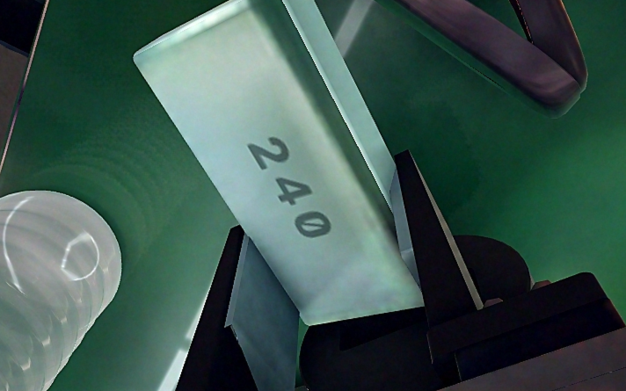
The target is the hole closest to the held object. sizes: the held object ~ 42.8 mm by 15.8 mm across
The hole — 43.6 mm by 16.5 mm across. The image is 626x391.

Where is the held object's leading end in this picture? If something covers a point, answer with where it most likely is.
[375, 298]
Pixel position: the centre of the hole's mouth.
[406, 308]
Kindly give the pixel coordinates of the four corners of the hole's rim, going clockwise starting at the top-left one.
[341, 318], [472, 266], [482, 298], [338, 352]
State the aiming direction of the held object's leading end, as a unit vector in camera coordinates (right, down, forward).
[0.45, 0.81, 0.38]
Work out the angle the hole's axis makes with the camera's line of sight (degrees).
57
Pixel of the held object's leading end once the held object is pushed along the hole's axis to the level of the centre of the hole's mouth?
[387, 319]
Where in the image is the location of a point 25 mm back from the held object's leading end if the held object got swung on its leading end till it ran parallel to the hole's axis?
[335, 229]
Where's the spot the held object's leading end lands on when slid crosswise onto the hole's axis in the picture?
[395, 288]
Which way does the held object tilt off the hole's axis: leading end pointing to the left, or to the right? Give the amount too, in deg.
0 deg
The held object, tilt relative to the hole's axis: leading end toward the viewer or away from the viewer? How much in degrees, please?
4 deg away
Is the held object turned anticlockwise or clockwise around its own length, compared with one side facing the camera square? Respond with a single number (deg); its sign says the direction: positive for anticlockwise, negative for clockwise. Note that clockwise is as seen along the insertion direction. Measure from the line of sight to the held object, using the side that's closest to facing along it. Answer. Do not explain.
-32
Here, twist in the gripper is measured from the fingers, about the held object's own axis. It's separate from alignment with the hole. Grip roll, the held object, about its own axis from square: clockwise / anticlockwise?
clockwise
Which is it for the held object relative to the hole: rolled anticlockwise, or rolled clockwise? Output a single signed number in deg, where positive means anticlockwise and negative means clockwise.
-16
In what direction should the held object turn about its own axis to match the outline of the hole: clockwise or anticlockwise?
anticlockwise
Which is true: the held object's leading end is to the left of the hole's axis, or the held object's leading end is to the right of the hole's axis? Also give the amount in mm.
6.4 mm left
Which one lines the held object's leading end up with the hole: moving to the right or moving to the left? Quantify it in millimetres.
6.4 mm right
